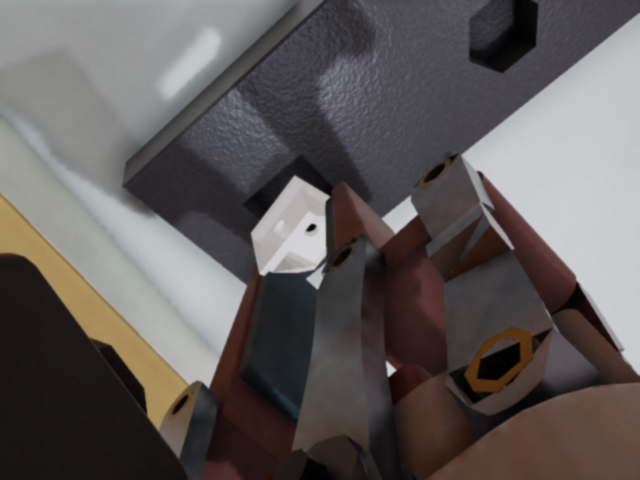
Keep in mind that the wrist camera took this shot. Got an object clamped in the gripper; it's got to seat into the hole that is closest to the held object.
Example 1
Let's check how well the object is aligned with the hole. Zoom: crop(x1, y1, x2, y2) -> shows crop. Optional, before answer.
crop(180, 110, 400, 330)
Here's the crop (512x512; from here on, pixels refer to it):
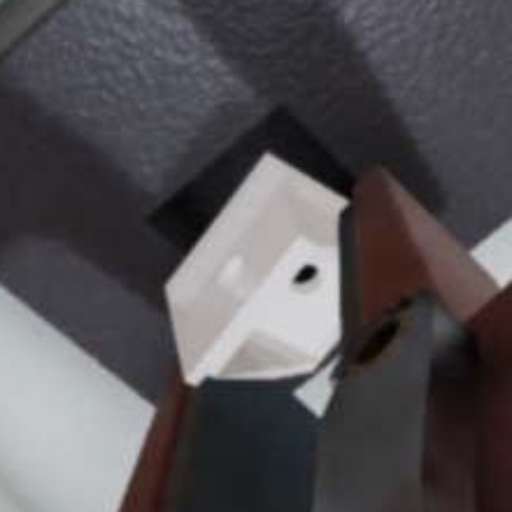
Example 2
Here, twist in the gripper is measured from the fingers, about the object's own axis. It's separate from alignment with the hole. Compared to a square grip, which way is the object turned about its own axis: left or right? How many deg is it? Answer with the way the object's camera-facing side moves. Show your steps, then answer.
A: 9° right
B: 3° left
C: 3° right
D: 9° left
Across its leading end, its midline runs from (238,324) to (340,195)
Square in the fingers, that would run from (228,318) to (350,203)
So it's rolled about 9° left
Final answer: D
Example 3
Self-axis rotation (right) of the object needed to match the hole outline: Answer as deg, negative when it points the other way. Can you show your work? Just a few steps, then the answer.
Across its leading end, its midline runs from (238,324) to (340,195)
Matched to the hole, that would run from (223,314) to (354,207)
So it's rolled about 13° left
Final answer: 13
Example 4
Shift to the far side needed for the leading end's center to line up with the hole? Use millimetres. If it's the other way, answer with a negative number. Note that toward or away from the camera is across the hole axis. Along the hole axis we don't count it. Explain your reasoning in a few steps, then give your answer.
Leading end at (288,261), hole at (273,220)
Gap along the axis ≈ 4.5 mm
Pushed straight in, it lands at (281,243)
Its miss has a component of 24.0 px to the far side
Scale that way ≈ 6.96 px/mm
Offset = 24.0 / 6.96 = 3.4 mm
Final answer: -3.4
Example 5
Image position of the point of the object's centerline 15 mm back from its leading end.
(313,329)
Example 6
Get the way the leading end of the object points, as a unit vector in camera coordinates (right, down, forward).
[-0.21, -0.53, 0.82]
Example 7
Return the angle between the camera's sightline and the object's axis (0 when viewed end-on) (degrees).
33°
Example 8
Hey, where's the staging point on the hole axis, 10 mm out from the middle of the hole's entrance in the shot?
(288,262)
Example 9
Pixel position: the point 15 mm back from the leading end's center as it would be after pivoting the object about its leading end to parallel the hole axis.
(313,329)
